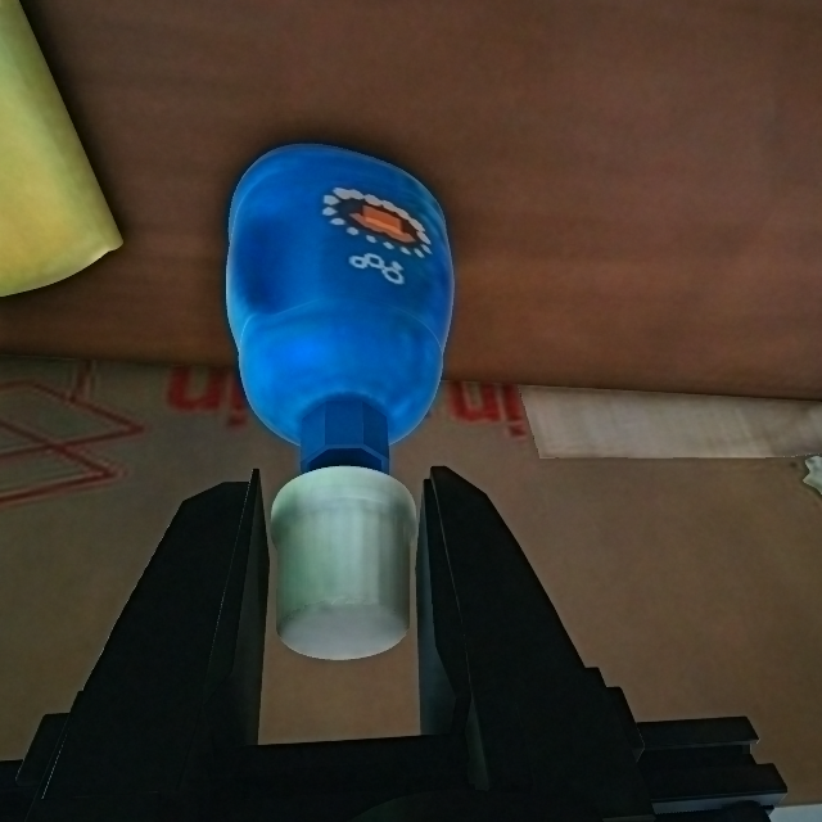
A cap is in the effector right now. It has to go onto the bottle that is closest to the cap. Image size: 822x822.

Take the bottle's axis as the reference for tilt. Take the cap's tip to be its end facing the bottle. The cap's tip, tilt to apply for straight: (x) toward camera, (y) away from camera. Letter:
x
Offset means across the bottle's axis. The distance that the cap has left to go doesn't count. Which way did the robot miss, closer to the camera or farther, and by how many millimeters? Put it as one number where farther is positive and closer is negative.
-12.5 mm
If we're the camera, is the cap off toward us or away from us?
toward us
